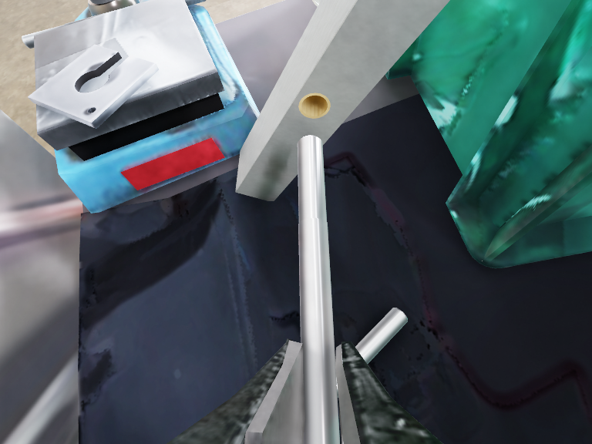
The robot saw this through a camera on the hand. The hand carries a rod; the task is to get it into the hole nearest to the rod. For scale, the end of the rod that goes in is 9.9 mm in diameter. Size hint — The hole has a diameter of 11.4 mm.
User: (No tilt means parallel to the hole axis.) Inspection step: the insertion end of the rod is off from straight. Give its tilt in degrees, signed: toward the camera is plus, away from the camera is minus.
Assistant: 6°
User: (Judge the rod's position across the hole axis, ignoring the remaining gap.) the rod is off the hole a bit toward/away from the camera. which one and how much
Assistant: toward, 2 mm
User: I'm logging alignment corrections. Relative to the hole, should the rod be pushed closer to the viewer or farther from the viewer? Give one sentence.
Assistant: It should be pushed farther from the viewer.
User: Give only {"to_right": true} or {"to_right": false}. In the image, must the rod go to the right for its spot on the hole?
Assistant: {"to_right": true}
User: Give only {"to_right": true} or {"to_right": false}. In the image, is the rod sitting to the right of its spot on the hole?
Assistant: {"to_right": false}
